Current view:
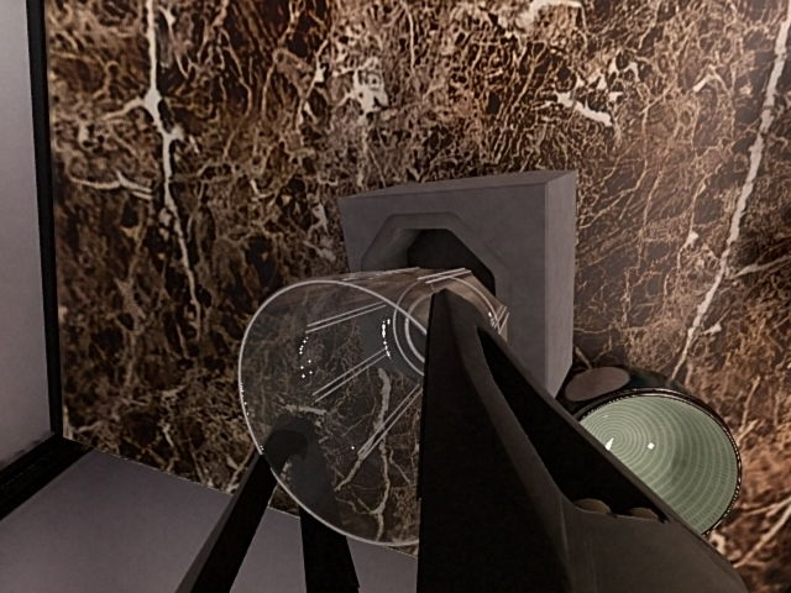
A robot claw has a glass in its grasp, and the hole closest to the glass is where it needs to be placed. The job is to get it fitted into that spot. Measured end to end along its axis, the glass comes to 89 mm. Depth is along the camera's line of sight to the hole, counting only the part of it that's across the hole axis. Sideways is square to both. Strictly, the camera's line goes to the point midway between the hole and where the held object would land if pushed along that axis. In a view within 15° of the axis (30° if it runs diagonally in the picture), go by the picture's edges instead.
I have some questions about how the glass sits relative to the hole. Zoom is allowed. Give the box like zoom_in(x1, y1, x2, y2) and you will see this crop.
zoom_in(70, 113, 550, 593)
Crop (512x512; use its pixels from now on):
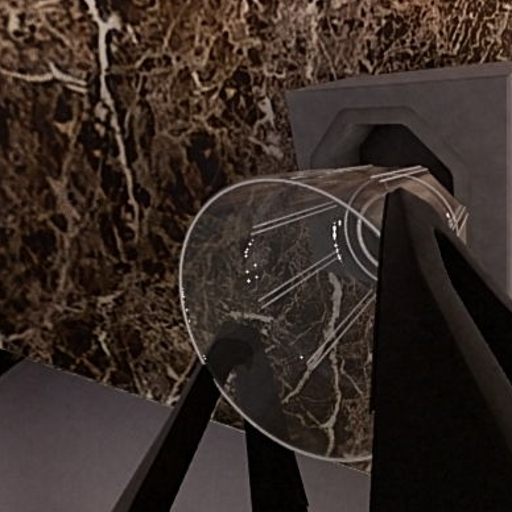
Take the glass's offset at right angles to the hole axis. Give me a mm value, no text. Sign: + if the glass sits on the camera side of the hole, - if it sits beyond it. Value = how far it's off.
1.4
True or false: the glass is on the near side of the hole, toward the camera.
True
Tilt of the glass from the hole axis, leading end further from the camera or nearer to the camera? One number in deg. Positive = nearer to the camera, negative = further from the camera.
-12.2
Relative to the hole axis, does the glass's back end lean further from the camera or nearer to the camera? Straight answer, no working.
nearer
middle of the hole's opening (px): (382, 198)
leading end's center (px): (398, 232)
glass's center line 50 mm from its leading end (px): (349, 273)
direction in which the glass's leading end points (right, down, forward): [0.45, -0.21, 0.87]
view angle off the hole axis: 37.8°
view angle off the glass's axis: 26.8°
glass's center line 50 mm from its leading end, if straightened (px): (333, 286)
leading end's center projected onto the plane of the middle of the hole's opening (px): (406, 225)
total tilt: 12.2°
